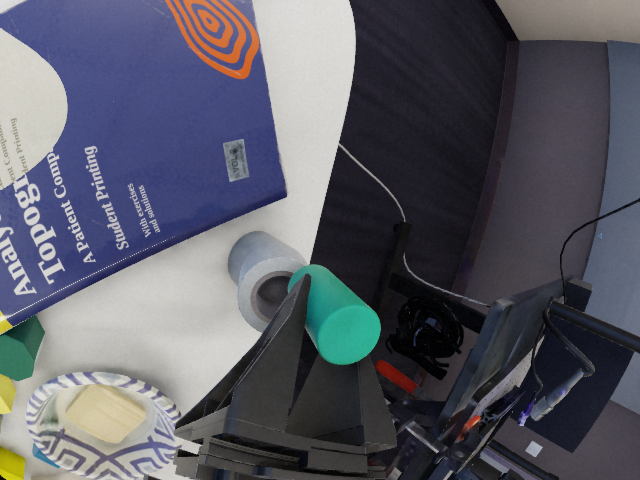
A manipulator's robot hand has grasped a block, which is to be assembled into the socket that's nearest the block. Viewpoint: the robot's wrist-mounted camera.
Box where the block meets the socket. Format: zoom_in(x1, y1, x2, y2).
zoom_in(210, 220, 370, 380)
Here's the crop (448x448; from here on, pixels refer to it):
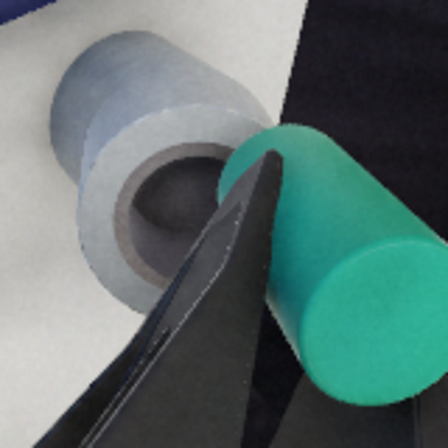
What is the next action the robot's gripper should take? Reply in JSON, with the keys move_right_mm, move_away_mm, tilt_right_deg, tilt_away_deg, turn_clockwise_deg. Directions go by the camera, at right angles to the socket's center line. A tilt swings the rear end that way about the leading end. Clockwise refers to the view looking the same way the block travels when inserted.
{"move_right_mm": -20.3, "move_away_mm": 4.0, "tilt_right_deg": -4, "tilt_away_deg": -2, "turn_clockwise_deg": 0}
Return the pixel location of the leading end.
[283, 189]
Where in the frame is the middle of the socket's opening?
[196, 221]
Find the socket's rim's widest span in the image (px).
137 px
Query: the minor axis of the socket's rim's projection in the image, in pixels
125 px
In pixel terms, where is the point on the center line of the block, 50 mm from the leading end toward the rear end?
[370, 293]
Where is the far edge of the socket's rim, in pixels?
[221, 277]
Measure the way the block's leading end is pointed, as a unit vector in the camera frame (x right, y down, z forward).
[-0.30, -0.19, 0.94]
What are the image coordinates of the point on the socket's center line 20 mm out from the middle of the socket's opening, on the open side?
[206, 258]
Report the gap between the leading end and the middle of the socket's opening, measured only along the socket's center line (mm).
10.9 mm
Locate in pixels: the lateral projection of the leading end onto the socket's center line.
[201, 240]
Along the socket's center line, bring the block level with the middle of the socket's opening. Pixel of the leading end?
[274, 172]
